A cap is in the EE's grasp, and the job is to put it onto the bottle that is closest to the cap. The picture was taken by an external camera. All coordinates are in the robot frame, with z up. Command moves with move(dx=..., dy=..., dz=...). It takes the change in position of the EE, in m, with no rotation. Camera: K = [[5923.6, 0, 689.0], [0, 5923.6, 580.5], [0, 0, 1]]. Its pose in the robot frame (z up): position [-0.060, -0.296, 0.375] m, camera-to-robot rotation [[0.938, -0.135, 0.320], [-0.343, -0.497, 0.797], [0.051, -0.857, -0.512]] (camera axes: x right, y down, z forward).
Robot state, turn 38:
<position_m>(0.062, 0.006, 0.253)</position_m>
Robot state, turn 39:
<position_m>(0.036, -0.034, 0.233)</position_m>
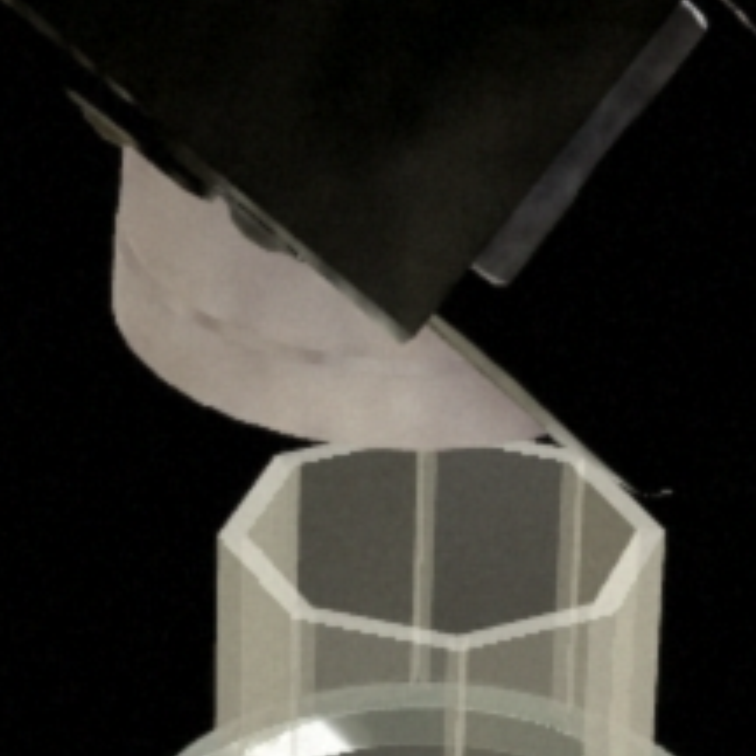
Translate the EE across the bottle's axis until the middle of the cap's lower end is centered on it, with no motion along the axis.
move(dx=0.003, dy=0.000, dz=0.000)
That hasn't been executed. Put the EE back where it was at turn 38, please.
move(dx=0.026, dy=0.040, dz=0.020)
